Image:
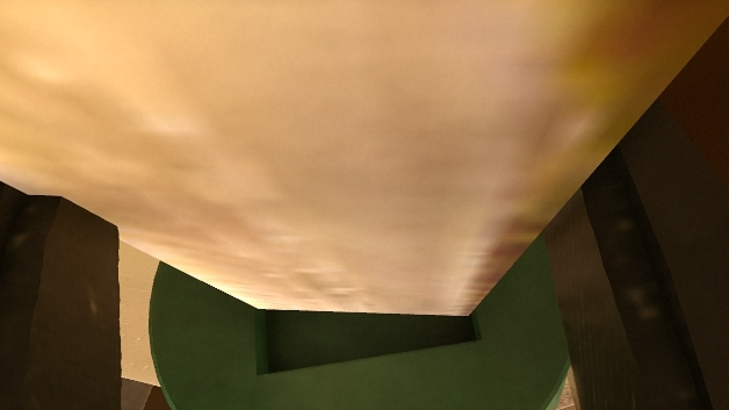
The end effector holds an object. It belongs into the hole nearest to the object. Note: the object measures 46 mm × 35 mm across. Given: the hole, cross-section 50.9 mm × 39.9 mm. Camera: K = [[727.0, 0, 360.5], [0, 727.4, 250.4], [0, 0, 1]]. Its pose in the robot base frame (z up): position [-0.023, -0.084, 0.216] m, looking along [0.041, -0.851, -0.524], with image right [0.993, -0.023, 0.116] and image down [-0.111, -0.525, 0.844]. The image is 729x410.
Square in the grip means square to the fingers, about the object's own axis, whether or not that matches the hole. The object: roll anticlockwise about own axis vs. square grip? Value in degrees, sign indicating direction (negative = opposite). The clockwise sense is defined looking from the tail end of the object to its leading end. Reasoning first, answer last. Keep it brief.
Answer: Across its leading end, its midline runs from [263, 231] to [469, 236]
Square in the fingers, that would run from [263, 248] to [468, 218]
So it's rolled about 10° clockwise
=> -10
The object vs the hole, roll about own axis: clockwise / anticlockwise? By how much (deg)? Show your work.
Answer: Across its leading end, its midline runs from [263, 231] to [469, 236]
Matched to the hole, that would run from [264, 250] to [467, 217]
So it's rolled about 11° clockwise
=> Clockwise, 11°
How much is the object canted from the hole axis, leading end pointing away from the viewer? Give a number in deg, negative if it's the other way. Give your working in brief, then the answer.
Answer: If it were straight, the object would be seen about 33° from end-on
It's seen about 12° from end-on
Its tail end leans 33 - 12 = 21° toward the viewer, so its leading end points away from the viewer
=> 21
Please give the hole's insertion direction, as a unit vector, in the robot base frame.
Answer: [0.10, -0.99, 0.00]
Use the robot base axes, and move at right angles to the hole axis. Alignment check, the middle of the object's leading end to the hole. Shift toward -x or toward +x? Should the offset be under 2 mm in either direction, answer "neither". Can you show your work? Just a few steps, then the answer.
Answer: Move to the right ≈ -4.1 mm, along [0.99, 0.10, -0.09]
Move away from the viewer ≈ -3.2 mm, along [-0.09, -0.01, -1.00]
x: -4.1 × 0.99 + -3.2 × -0.09 = -3.8 mm
=> -x
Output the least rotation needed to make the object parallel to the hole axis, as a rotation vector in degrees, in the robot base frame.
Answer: [-21, -2, 1]
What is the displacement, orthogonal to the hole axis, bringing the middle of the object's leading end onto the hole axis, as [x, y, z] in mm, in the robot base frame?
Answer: [-3.8, -0.4, 3.6]
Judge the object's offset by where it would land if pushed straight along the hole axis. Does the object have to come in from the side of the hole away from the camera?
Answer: Yes
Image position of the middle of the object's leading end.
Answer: [365, 233]
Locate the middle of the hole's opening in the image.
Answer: [358, 280]
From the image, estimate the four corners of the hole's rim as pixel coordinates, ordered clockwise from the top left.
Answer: [250, 228], [449, 194], [482, 339], [256, 375]
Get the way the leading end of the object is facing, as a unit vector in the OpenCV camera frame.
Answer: [0.07, 0.18, 0.98]
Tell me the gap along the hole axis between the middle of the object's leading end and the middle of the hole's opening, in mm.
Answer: 13.8 mm
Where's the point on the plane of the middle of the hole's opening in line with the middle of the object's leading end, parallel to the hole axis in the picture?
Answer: [372, 264]
